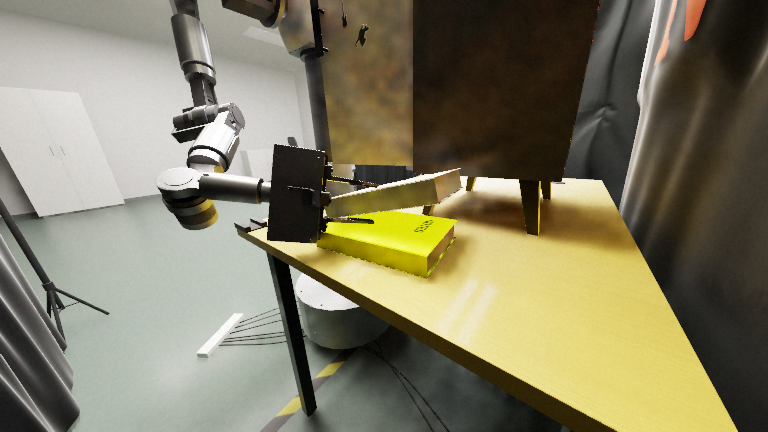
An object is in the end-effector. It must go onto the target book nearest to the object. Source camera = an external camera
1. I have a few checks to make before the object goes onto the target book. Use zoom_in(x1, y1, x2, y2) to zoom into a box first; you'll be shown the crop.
zoom_in(260, 90, 540, 370)
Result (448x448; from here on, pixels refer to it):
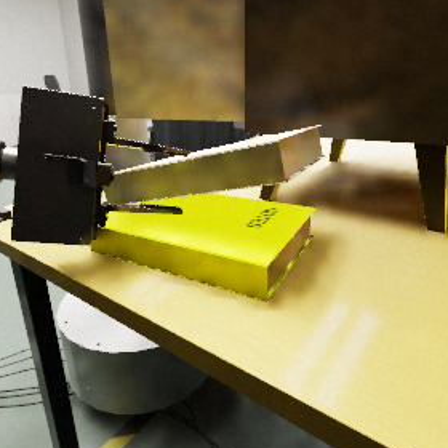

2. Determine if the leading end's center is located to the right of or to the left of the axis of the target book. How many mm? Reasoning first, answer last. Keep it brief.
Leading end at [218, 181], target book at [203, 214]
Gap along the axis ≈ 38.2 mm
Pushed straight on, it lands at [218, 208]
Its miss has a component of 15.9 px right
Scale that way ≈ 0.77 px/mm
Offset = 15.9 / 0.77 = 20.6 mm
So: 20.6 mm right

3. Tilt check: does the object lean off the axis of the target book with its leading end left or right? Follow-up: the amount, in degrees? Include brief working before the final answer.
Leading end at [218, 181]
30 mm back along its center line: [213, 158]
If it were straight, that would be at [217, 158]
The difference has a component of 4.5 px left
At about 0.78 px/mm, that's 4.5 / 0.78 = 5.8 mm
Its back end leans asin(5.8 / 30) = 11° that way, so its leading end points right
So: 11° right

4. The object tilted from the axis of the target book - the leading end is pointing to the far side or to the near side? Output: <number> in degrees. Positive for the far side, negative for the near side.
-9

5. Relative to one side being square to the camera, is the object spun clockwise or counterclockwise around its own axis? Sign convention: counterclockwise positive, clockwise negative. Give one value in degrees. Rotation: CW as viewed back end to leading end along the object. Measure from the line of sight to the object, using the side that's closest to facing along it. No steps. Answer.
-30

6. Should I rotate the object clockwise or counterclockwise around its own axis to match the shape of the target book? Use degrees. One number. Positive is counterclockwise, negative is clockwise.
0

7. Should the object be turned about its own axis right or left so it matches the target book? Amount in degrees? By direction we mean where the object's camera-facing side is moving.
0°

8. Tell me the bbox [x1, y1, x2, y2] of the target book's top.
[86, 186, 315, 265]

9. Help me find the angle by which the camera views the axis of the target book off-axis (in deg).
69

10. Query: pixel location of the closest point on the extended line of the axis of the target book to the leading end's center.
[202, 186]
